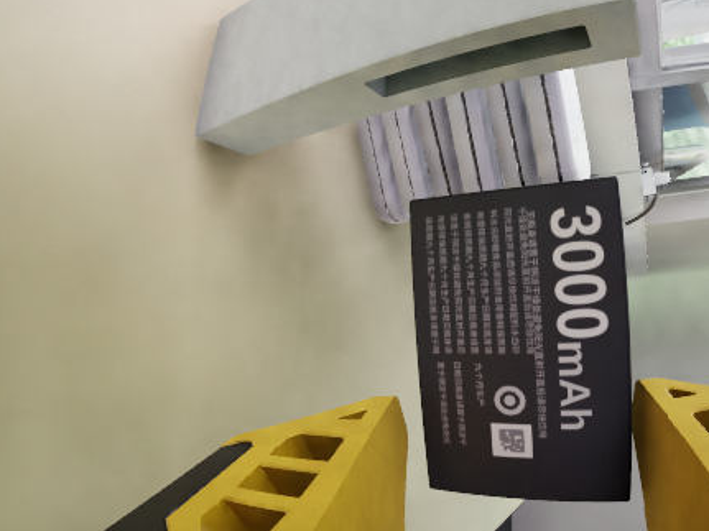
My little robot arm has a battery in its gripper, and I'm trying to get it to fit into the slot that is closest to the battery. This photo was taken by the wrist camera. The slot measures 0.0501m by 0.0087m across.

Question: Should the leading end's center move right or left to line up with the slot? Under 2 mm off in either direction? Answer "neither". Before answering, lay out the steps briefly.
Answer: Leading end at (510, 189), slot at (471, 62)
Gap along the axis ≈ 24.6 mm
Pushed straight in, it lands at (502, 90)
Its miss has a component of 29.3 px right
Scale that way ≈ 4.45 px/mm
Offset = 29.3 / 4.45 = 6.6 mm
So: Left
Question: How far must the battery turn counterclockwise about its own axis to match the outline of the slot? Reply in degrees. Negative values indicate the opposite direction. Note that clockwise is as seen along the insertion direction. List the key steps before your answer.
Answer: Across its leading end, its midline runs from (414, 201) to (618, 177)
Matched to the slot, that would run from (416, 201) to (617, 176)
So it's rolled about 3° clockwise
So: 3
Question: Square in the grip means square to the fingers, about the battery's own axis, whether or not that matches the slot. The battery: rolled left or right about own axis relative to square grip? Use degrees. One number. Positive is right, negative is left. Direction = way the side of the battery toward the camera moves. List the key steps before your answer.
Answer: Across its leading end, its midline runs from (414, 201) to (618, 177)
Square in the fingers, that would run from (404, 196) to (615, 183)
So it's rolled about 16° left
So: -16
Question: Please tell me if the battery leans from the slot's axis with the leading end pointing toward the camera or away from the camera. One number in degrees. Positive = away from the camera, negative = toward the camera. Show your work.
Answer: If it were straight, the battery would be seen about 75° from end-on
It's seen about 79° from end-on
Its back end leans 79 - 75 = 4° away from the camera, so its leading end points toward the camera
So: -4
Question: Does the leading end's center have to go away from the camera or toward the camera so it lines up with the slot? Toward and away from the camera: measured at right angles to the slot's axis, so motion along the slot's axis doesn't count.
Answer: Toward
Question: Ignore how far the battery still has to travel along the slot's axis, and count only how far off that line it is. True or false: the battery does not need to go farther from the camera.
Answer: True
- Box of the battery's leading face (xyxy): [408, 174, 618, 202]
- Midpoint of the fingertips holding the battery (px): (518, 405)
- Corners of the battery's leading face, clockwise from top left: (408, 199), (617, 174), (618, 180), (420, 202)
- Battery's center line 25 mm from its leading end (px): (517, 303)
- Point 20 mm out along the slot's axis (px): (475, 150)
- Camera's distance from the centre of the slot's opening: 9.4 cm
